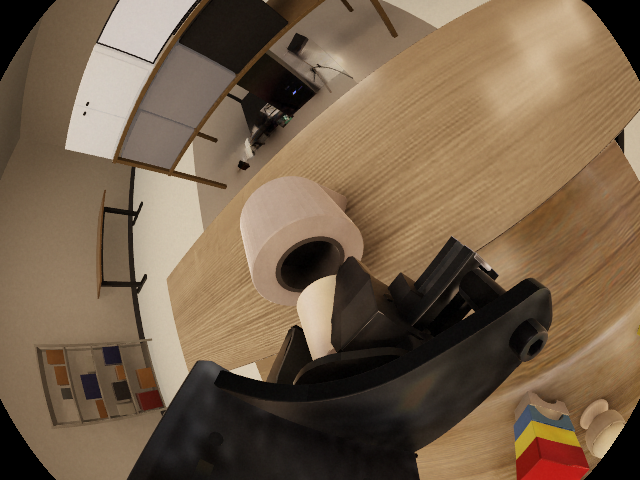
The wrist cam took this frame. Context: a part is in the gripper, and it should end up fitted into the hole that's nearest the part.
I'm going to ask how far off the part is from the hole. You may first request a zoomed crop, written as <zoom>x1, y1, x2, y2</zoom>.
<zoom>260, 200, 380, 320</zoom>
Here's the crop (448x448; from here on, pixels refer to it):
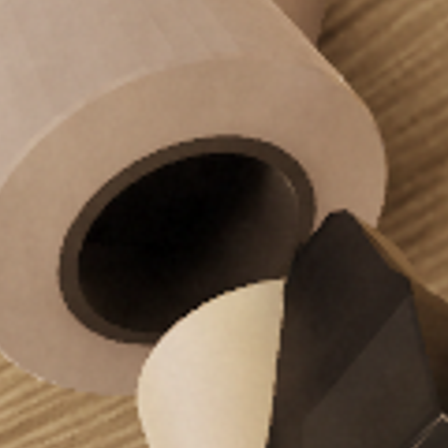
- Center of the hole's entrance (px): (191, 249)
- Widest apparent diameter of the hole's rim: 236 px
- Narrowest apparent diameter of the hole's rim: 160 px
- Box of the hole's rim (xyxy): [77, 153, 299, 332]
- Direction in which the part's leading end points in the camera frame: [-0.28, -0.52, 0.81]
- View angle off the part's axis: 50°
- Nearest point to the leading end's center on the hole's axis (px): (253, 363)
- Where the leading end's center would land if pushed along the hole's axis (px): (198, 260)

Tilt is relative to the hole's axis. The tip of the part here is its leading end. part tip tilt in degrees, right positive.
3

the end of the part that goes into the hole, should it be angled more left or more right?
left

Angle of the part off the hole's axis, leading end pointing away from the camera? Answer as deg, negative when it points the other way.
6

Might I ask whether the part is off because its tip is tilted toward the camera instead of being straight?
No

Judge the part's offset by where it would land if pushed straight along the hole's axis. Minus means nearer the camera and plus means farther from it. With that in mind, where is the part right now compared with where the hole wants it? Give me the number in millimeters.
+2.4 mm
